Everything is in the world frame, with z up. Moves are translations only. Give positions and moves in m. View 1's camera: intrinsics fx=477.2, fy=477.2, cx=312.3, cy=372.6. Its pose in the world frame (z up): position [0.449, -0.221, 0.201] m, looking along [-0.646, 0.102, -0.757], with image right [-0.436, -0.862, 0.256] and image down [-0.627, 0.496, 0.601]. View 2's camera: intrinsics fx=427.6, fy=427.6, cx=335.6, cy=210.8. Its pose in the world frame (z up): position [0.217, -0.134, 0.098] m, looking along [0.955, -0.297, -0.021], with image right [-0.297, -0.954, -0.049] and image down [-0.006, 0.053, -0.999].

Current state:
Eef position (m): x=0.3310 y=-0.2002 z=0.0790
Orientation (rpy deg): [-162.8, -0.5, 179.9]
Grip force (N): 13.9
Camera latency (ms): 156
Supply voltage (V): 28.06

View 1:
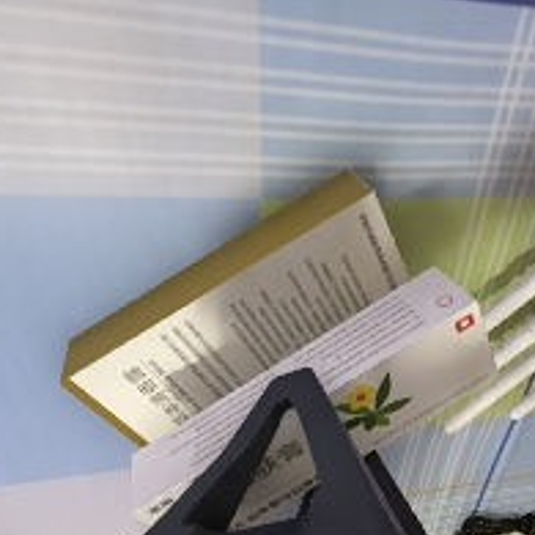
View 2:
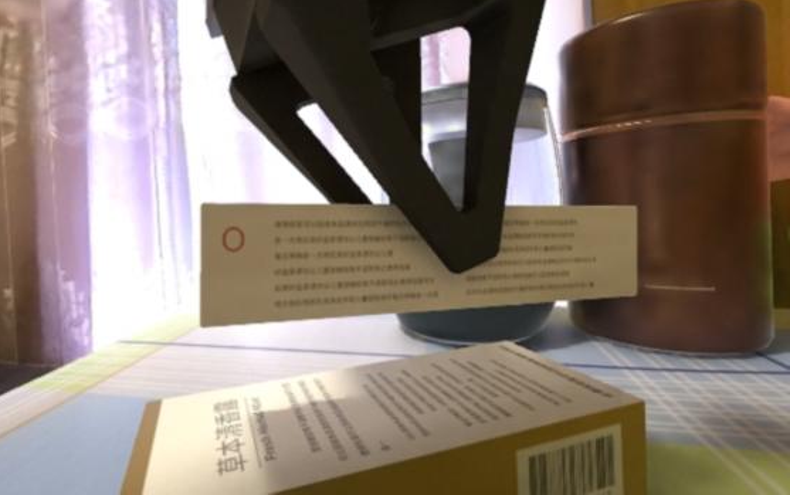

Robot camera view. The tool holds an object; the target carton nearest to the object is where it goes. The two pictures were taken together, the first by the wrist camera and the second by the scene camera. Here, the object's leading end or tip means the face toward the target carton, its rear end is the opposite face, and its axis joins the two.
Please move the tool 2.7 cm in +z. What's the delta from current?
x=0.0000 y=0.0000 z=0.0270
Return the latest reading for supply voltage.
28.06 V
